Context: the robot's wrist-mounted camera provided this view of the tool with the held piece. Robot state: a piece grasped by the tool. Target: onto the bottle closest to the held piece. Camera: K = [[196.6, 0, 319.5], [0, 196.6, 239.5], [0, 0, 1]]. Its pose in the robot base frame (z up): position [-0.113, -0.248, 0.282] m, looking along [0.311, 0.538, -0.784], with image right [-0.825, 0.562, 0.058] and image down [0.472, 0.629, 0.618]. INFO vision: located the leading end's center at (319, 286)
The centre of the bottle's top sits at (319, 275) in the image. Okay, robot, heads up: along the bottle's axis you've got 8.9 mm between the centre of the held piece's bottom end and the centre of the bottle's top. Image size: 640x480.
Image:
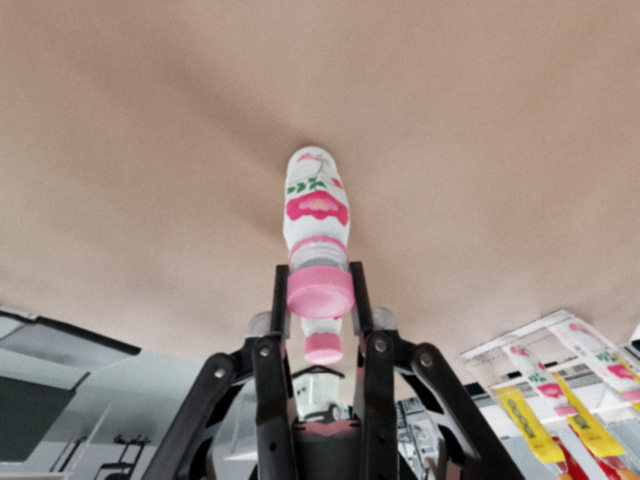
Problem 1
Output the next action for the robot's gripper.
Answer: Swing the piece's rear end 6° closer to the camera, pivoting on its leading end. Then guide it straight on.

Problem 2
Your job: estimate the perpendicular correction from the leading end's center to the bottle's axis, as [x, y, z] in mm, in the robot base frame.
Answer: [-0.2, 0.6, 0.0]

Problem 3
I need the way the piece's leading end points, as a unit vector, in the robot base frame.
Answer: [-0.08, -0.09, -0.99]

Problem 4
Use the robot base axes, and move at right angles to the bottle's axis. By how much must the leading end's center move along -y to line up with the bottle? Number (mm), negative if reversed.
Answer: -0.6

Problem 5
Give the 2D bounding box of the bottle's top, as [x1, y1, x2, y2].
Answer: [292, 255, 347, 292]

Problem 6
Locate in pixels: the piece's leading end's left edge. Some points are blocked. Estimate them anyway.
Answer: (285, 288)

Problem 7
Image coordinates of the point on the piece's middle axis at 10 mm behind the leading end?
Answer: (320, 301)

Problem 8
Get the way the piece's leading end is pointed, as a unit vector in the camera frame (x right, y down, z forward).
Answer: [-0.04, -0.70, 0.71]

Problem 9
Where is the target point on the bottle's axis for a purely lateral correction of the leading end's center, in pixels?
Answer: (320, 286)

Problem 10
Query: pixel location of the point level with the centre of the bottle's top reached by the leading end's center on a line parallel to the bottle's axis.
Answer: (319, 275)
